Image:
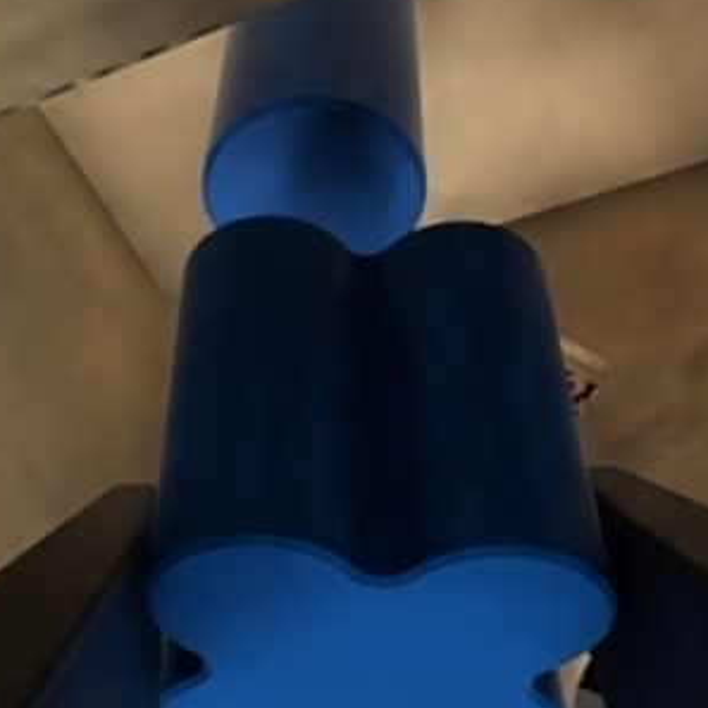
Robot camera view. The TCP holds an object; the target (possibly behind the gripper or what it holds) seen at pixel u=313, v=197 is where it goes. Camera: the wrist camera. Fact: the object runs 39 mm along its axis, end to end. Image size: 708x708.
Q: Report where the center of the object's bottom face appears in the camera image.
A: (355, 348)
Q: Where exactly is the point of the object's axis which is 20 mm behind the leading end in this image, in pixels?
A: (360, 495)
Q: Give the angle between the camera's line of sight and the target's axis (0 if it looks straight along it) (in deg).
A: 36.9
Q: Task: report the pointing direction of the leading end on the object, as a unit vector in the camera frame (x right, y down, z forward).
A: [0.07, -0.68, 0.73]
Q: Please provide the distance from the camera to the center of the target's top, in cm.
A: 15.5 cm
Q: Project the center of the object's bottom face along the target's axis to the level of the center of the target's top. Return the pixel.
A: (356, 177)
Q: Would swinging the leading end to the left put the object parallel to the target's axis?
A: no
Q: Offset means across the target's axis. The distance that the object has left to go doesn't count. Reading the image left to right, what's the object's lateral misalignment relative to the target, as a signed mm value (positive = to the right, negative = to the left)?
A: +5 mm
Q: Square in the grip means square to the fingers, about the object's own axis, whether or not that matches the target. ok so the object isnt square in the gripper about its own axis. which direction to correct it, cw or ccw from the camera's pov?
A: ccw
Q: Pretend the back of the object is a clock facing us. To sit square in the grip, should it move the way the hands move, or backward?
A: It should move backward, 2.7°.
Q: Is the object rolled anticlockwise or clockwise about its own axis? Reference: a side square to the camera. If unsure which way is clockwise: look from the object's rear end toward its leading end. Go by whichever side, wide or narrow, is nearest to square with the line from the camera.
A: clockwise
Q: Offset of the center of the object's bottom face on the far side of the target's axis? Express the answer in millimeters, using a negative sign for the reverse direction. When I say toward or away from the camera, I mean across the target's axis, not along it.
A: -3
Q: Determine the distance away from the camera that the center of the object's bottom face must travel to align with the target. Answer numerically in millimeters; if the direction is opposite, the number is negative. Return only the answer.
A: 3
